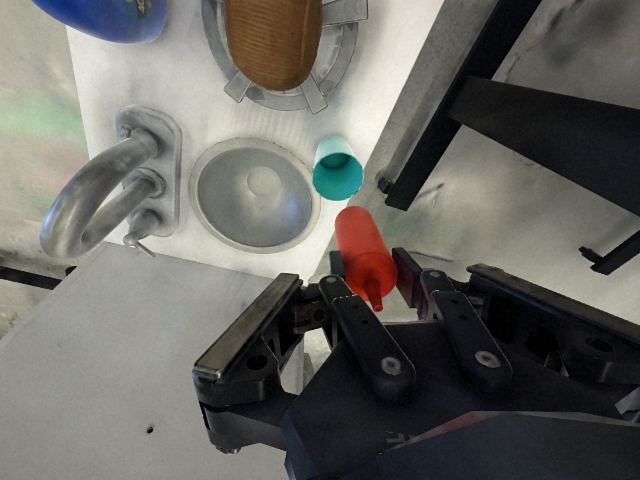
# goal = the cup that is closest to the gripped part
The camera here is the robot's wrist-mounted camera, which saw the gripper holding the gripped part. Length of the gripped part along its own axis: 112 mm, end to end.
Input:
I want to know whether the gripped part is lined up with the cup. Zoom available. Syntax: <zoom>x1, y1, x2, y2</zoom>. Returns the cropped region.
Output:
<zoom>210, 140, 490, 420</zoom>
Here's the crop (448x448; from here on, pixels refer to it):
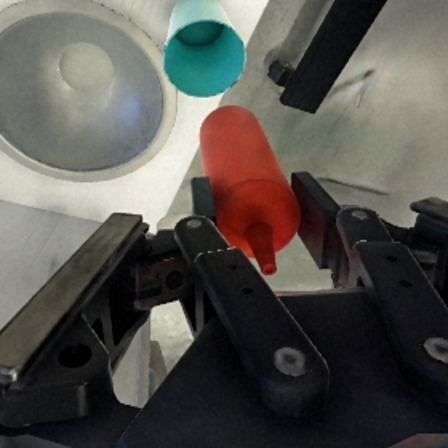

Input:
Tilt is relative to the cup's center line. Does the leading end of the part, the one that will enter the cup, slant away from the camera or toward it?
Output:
away

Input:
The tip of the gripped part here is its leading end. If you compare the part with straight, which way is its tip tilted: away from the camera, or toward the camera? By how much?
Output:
Away from the camera, 11 degrees

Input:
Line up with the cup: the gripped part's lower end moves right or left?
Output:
left

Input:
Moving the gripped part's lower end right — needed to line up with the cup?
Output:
no

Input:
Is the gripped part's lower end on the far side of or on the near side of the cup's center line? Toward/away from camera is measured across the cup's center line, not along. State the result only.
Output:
far side

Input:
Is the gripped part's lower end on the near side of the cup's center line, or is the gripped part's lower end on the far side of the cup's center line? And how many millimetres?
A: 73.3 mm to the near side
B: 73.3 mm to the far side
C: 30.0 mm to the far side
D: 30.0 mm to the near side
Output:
C

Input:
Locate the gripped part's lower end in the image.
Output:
(229, 133)

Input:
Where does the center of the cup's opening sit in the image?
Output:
(204, 60)

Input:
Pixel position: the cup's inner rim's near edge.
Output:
(196, 21)

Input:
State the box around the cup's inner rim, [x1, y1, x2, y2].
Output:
[164, 21, 244, 96]

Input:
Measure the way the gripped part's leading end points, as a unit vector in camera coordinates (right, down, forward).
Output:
[0.00, -0.45, 0.89]

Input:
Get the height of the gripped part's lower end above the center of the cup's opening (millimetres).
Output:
34.5 mm

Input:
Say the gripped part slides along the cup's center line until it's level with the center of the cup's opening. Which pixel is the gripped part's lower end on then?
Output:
(223, 102)

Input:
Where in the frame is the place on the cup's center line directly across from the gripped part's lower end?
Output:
(208, 88)
